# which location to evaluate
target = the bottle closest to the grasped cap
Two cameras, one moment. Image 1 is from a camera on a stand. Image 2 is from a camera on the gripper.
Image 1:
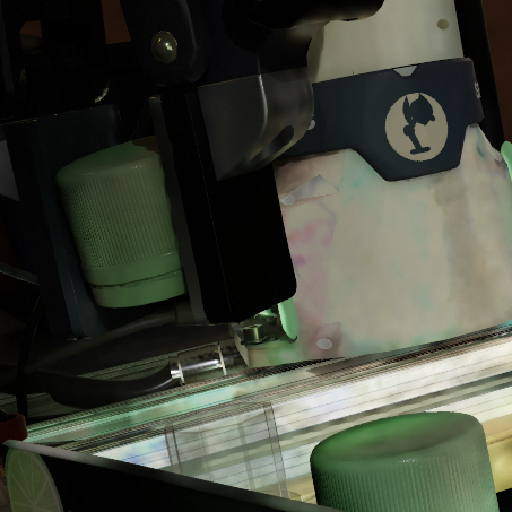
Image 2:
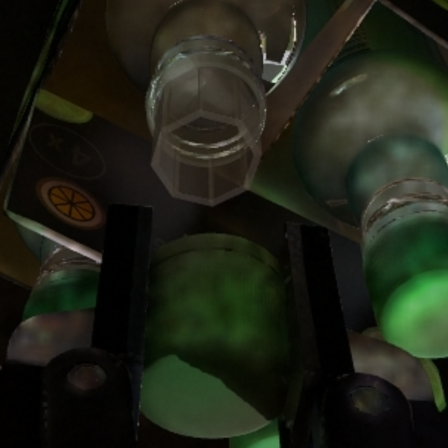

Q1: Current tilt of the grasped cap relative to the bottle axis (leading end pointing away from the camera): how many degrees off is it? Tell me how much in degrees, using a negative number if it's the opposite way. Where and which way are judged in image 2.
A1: -10

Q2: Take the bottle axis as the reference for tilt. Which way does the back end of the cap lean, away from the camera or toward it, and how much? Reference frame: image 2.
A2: Away from the camera, 10 degrees.

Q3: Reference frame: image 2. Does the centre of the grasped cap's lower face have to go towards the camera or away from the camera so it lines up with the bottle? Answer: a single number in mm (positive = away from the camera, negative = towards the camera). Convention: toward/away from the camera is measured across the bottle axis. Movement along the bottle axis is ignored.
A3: -9.0

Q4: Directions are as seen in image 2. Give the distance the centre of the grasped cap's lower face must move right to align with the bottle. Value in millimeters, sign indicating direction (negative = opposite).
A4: -0.9
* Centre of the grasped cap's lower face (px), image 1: [168, 279]
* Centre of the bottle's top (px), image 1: [218, 417]
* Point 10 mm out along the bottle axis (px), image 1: [207, 363]
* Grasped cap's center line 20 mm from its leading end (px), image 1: [133, 167]
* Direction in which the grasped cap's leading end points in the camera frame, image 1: [0.24, 0.93, 0.27]
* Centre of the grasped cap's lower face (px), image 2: [212, 285]
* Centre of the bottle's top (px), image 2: [206, 159]
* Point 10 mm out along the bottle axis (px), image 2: [206, 187]
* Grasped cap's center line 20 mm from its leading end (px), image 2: [211, 380]
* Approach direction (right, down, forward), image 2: [0.01, -0.57, 0.82]
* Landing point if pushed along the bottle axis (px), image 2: [211, 200]
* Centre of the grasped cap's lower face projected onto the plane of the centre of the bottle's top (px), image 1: [199, 431]
